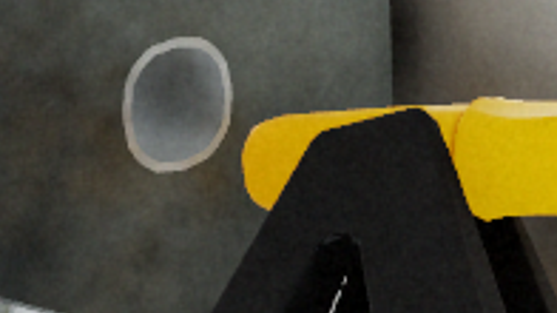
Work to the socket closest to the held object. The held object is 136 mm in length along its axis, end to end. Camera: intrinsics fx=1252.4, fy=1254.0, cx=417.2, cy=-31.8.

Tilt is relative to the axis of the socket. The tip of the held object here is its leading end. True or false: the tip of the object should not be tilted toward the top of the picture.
False

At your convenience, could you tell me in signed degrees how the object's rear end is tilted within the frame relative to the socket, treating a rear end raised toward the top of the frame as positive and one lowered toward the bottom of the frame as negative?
+11°

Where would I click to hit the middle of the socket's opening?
[179, 104]

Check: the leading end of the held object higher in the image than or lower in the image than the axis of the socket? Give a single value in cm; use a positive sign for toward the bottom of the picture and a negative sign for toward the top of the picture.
0.45

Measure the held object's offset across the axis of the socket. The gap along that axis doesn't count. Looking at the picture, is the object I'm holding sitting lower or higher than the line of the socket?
lower

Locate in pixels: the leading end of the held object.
[265, 164]

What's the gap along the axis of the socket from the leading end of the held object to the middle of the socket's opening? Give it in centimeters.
0.67 cm

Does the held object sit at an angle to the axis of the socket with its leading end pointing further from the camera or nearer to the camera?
Nearer

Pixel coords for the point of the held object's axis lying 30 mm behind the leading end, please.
[479, 158]

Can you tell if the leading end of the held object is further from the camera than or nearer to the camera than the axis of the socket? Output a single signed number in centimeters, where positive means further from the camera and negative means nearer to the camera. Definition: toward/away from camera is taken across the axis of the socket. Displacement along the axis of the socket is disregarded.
0.93

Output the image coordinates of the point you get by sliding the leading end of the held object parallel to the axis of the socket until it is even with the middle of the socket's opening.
[229, 155]
